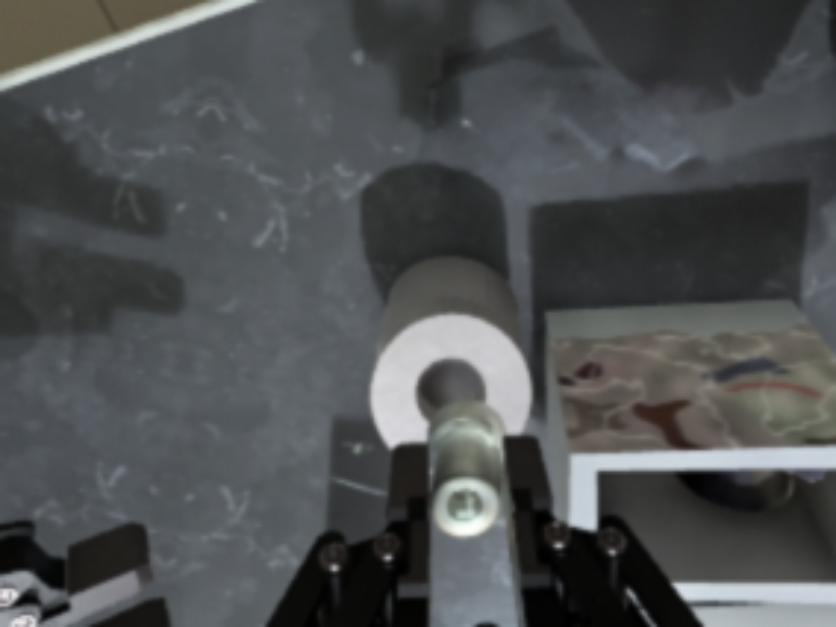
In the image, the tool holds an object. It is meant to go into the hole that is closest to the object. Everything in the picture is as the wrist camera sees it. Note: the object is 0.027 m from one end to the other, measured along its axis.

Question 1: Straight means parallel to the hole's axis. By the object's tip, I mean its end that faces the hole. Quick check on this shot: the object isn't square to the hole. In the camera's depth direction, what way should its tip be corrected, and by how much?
Away from the camera, 13°
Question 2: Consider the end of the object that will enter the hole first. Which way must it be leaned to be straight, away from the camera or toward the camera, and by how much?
Away from the camera, 13°
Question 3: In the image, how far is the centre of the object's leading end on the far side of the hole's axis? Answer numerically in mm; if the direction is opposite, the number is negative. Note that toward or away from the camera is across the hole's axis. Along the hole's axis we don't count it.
-2.8
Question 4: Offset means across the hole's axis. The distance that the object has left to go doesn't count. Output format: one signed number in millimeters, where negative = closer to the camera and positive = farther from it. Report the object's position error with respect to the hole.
-2.8
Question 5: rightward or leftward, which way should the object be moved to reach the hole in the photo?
leftward
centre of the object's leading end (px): (466, 434)
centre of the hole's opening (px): (451, 394)
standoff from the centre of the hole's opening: 36.2 mm
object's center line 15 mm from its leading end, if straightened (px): (471, 461)
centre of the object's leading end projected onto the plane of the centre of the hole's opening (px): (458, 384)
